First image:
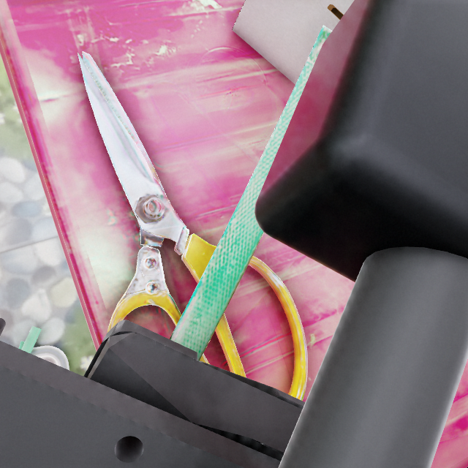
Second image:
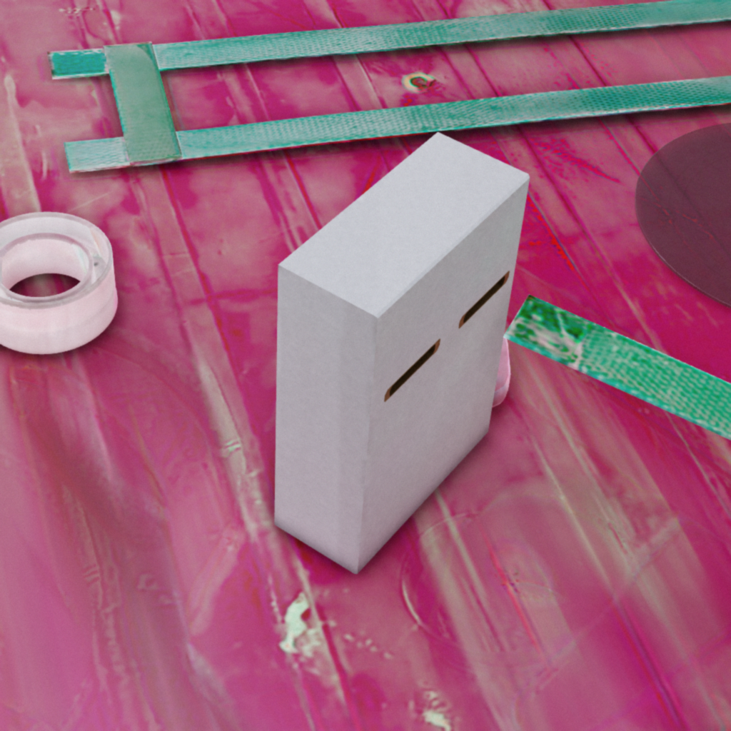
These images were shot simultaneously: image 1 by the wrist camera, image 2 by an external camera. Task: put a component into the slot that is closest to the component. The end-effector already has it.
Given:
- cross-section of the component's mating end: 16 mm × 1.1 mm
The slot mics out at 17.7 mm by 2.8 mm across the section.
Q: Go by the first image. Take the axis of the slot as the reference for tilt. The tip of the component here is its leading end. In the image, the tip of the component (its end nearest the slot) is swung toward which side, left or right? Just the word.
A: left
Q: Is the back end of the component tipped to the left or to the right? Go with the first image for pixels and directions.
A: right
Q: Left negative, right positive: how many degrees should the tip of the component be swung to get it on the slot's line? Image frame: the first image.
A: 9°
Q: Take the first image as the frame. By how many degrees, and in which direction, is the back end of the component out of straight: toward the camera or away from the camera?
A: 9°, away from the camera
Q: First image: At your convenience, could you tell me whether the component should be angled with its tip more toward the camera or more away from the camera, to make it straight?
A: Away
